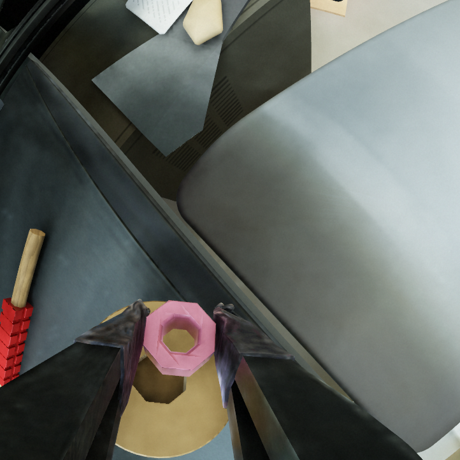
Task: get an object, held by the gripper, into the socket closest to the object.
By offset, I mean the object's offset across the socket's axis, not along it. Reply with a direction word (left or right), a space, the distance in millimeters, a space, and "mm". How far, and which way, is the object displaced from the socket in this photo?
right 4 mm
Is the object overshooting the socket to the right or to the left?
right
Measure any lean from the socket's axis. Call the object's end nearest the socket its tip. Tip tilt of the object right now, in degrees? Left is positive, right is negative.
-5°
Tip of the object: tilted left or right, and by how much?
Right by 5°
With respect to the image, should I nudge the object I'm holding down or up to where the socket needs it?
down
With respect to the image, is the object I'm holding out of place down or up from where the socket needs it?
up
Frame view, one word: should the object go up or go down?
down
